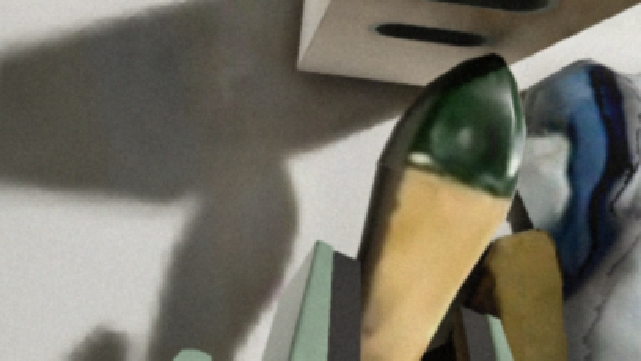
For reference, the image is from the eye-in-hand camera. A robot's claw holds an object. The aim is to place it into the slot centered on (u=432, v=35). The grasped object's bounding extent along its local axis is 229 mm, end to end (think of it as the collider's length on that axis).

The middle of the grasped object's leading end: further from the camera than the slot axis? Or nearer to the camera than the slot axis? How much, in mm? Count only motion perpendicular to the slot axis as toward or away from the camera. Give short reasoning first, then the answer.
Leading end at [497, 56], slot at [432, 35]
Gap along the axis ≈ 2.6 mm
Pushed straight in, it lands at [497, 47]
Its miss has a component of 8.3 px further from the camera
Scale that way ≈ 0.89 px/mm
Offset = 8.3 / 0.89 = 9.3 mm
Final answer: Further, 9.3 mm
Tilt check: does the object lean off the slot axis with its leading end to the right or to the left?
Right
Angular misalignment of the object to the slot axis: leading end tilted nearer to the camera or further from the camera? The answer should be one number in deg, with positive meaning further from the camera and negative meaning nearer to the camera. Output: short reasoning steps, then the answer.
If it were straight, the object would be seen about 77° from end-on
It's seen about 72° from end-on
Its back end leans 77 - 72 = 5° nearer to the camera, so its leading end points further from the camera
Final answer: 5
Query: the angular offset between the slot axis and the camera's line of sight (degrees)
76 deg
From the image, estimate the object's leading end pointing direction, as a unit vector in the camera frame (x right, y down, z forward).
[0.41, -0.89, 0.22]
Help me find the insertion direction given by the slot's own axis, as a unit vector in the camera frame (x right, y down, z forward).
[0.09, -0.98, 0.18]
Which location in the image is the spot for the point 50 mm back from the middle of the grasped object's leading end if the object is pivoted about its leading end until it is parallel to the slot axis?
[486, 240]
